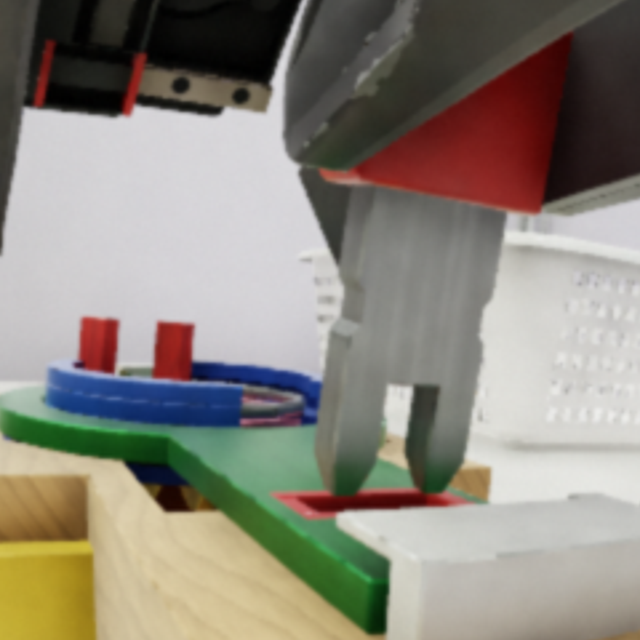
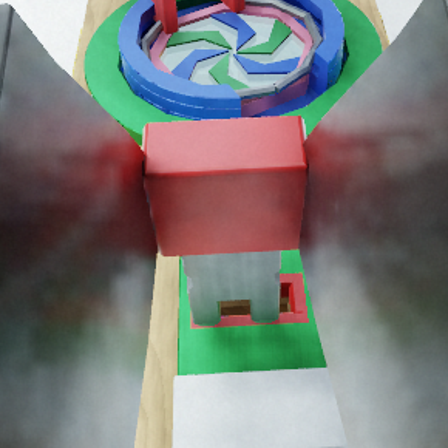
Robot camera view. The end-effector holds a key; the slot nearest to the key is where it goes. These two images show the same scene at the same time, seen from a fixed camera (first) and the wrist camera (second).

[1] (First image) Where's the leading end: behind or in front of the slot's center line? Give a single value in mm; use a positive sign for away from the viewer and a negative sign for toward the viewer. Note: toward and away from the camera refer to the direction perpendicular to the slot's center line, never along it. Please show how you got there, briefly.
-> The first image: leading end at x=385, y=492, slot at x=378, y=501
The second image: leading end at x=236, y=319, slot at x=248, y=299
Let g be the gap along the axis, d the offset away from the first image's camera, and s the offset to the right in the first image
s ≈ 0.7 mm
In the first image it looks 1.0 mm out along the axis: 0.97 g + 0.22 d = 1.0
In the second image it looks -3.6 mm out along the axis: 0.57 g + 0.72 d - 0.39 s = -3.6
Solving: g = 2.5 mm, d = -6.6 mm
Answer: -6.6
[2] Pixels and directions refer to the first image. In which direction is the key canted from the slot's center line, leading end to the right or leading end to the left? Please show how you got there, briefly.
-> Leading end at x=385, y=492
30 mm back along its center line: x=430, y=210
If it were straight, that would be at x=411, y=210
The difference has a component of 18.3 px to the right
At about 9.72 px/mm, that's 18.3 / 9.72 = 1.9 mm
Its upper end leans asin(1.9 / 30) = 4° that way, so its leading end points to the left
Answer: left
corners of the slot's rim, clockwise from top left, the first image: x=297, y=497, x=428, y=492, x=456, y=504, x=320, y=511
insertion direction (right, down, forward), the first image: [-0.10, 0.99, 0.11]
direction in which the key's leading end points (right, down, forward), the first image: [-0.17, 0.96, 0.21]
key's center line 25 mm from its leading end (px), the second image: x=231, y=250
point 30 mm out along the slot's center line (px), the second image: x=243, y=198
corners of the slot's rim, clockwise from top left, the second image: x=204, y=289, x=290, y=284, x=293, y=311, x=204, y=316
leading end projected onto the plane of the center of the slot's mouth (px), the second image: x=236, y=326
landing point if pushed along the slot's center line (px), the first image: x=383, y=515
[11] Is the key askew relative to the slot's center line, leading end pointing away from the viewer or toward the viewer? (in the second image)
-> away
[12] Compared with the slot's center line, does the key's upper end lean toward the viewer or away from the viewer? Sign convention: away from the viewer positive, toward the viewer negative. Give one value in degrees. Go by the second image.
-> -7
